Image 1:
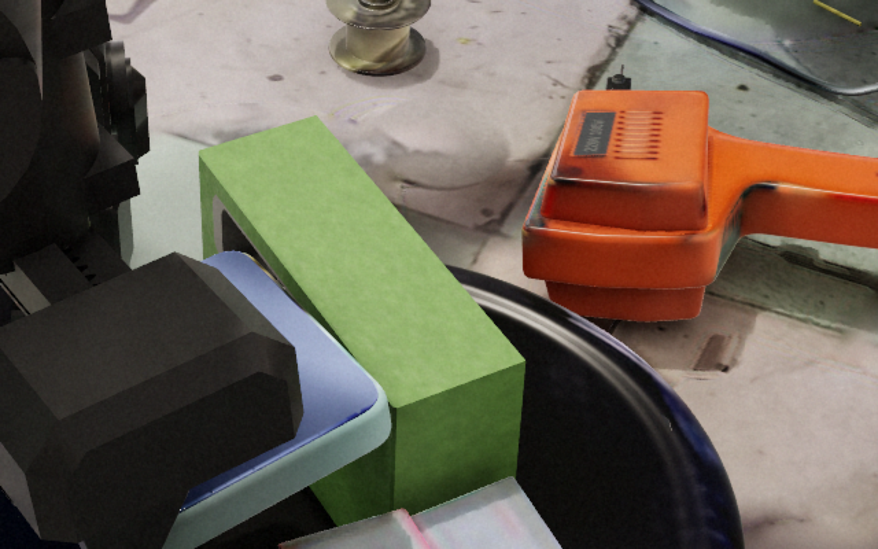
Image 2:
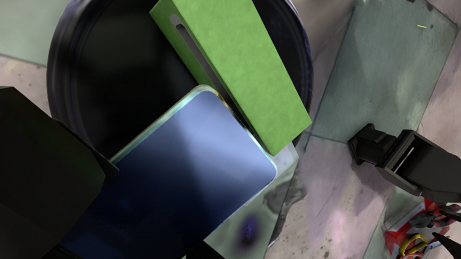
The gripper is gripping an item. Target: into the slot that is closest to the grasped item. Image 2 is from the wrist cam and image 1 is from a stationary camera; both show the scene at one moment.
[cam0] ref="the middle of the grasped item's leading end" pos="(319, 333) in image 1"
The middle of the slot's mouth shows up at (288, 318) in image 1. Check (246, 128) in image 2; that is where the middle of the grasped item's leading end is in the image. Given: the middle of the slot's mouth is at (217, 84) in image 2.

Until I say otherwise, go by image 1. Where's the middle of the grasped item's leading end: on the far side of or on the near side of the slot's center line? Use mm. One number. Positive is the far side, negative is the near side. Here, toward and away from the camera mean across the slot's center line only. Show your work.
Image 1: leading end at (319, 333), slot at (288, 318)
Image 2: leading end at (246, 128), slot at (217, 84)
Let g be the gap along the axis, d the offset away from image 1's camera, and s the offset downward in image 1
s ≈ 6.8 mm
In image 1 it looks -6.4 mm out along the axis: 0.95 g + 0.33 d = -6.4
In image 2 it looks 33.6 mm across the axis (down is positive): -0.88 d + 0.47 s = 33.6
Solving: g = 5.3 mm, d = -34.6 mm
Answer: -34.6
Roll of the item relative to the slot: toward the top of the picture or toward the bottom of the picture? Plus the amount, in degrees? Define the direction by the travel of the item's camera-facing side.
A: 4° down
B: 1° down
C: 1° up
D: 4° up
D
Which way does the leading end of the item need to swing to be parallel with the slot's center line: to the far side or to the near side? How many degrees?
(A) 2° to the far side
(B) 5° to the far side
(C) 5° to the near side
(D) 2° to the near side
A
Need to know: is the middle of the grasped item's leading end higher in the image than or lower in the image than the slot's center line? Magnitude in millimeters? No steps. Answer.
6.8 mm lower
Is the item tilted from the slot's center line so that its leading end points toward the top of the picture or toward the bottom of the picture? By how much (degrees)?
8° up
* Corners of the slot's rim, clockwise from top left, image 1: (220, 204), (361, 389), (360, 440), (222, 254)
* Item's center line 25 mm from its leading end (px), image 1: (238, 375)
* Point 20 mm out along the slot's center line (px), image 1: (224, 340)
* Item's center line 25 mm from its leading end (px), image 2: (217, 153)
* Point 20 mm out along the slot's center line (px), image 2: (194, 102)
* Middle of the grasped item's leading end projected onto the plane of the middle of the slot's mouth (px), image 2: (252, 123)
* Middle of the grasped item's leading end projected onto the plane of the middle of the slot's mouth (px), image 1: (336, 328)
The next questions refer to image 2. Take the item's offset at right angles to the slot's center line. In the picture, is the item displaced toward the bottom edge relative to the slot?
Yes
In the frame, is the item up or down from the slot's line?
It's down from the line in the frame.
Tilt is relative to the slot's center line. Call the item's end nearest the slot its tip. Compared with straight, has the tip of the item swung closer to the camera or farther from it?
closer
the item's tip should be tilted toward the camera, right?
no
